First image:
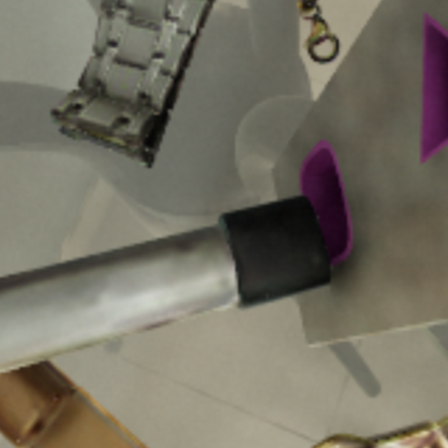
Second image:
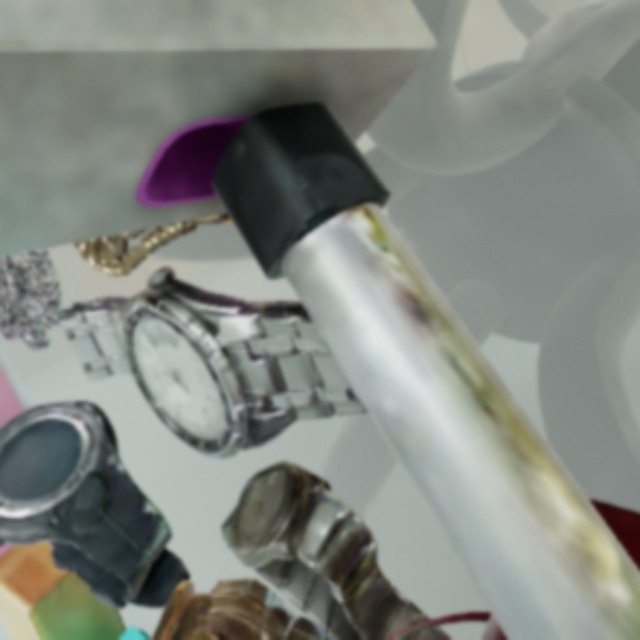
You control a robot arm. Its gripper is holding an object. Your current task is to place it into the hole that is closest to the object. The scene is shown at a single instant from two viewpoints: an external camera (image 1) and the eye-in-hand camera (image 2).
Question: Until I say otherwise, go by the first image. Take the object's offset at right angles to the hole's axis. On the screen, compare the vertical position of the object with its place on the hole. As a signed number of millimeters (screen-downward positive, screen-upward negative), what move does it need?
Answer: -5.2 mm
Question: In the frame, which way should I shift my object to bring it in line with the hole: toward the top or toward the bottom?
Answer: top
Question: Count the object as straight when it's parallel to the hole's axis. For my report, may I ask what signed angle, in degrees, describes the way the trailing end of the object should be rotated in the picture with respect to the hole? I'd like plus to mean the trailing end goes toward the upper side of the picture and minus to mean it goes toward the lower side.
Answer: +7°
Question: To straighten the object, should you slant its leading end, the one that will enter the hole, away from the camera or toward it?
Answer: away
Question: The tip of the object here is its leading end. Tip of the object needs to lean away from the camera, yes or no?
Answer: Yes
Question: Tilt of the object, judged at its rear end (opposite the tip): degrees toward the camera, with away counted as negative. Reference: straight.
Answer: -3°
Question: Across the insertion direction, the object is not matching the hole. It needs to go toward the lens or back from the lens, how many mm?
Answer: Toward the lens, 3.9 mm.
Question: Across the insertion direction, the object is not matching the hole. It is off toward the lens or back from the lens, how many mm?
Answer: Back from the lens, 3.9 mm.
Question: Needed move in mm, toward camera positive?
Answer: 3.9 mm
